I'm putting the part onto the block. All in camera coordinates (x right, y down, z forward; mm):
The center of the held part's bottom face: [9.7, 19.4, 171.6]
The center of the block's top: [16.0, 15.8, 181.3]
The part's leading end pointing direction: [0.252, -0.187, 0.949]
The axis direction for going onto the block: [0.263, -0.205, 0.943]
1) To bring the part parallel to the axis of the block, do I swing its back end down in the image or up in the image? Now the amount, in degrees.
Down, 1 deg
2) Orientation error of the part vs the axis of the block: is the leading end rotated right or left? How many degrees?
Left, 1 deg
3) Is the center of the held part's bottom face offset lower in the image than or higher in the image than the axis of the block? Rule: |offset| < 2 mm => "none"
none
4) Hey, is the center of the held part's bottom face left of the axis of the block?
Yes
